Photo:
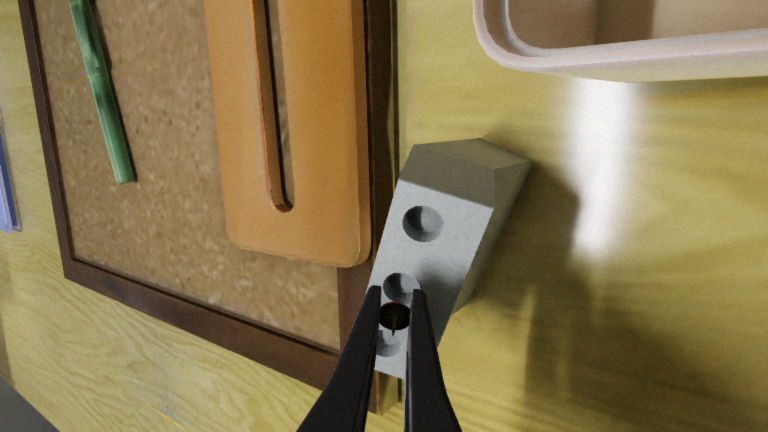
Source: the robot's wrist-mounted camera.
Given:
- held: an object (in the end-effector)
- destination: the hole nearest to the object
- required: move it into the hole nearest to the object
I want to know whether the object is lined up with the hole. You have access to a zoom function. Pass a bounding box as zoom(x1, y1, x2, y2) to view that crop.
zoom(350, 260, 450, 360)
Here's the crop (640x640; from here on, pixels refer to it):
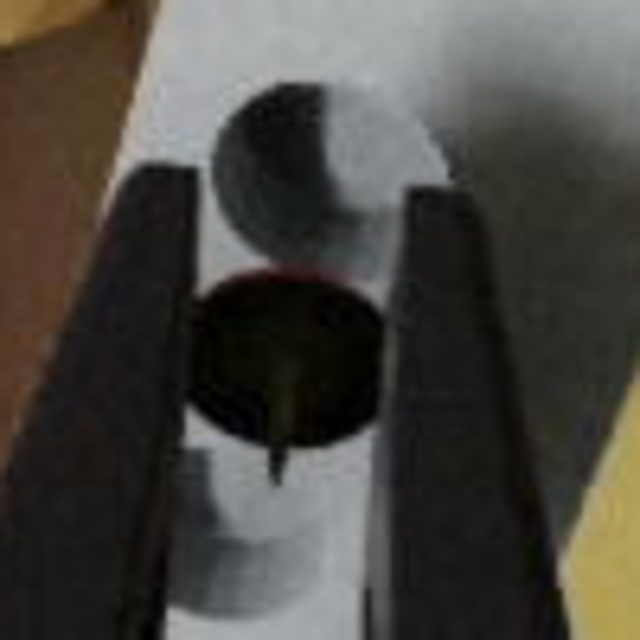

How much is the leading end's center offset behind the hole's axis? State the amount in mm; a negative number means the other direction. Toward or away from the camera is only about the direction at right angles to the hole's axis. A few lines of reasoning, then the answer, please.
Leading end at (289, 329), hole at (330, 183)
Gap along the axis ≈ 11.5 mm
Pushed straight in, it lands at (328, 188)
Its miss has a component of 5.3 px away from the viewer
Scale that way ≈ 15.71 px/mm
Offset = 5.3 / 15.71 = 0.3 mm
Answer: 0.3

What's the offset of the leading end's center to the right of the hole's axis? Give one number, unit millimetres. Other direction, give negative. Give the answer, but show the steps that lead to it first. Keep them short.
Leading end at (289, 329), hole at (330, 183)
Gap along the axis ≈ 11.5 mm
Pushed straight in, it lands at (328, 188)
Its miss has a component of 0.1 px to the left
Scale that way ≈ 19.54 px/mm
Offset = 0.1 / 19.54 = 0.0 mm
Answer: 0.0

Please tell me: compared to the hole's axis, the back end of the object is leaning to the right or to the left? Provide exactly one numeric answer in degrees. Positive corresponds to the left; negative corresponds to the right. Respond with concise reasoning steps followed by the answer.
Leading end at (289, 329)
10 mm back along its center line: (275, 476)
If it were straight, that would be at (250, 468)
The difference has a component of 26.4 px to the right
At about 22.24 px/mm, that's 26.4 / 22.24 = 1.2 mm
Its back end leans asin(1.2 / 10) = 7° that way, so its leading end points to the left
Answer: -7
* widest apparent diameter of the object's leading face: 211 px
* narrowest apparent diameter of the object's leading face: 162 px
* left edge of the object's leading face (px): (186, 307)
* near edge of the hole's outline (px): (357, 86)
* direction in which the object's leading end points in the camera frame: [0.08, -0.49, 0.87]
